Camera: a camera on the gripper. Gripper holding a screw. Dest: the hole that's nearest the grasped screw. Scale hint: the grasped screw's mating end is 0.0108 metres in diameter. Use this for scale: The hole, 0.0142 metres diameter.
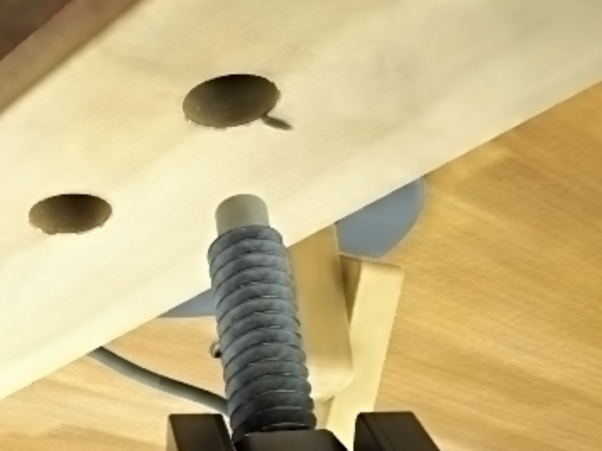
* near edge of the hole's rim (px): (227, 75)
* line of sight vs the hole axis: 57 degrees
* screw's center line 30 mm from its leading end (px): (267, 389)
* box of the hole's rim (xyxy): [182, 75, 278, 129]
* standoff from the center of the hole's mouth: 21.0 mm
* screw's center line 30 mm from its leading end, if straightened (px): (261, 406)

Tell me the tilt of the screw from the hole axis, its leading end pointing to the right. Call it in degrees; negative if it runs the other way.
-2
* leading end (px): (240, 208)
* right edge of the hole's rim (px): (279, 95)
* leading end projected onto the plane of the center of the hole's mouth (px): (226, 81)

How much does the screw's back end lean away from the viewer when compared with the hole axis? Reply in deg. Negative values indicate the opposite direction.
-10

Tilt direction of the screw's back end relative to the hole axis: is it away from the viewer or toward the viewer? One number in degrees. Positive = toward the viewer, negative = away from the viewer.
10

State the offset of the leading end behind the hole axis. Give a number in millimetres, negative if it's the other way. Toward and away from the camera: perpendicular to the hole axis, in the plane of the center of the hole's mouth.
-5.7
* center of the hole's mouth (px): (230, 103)
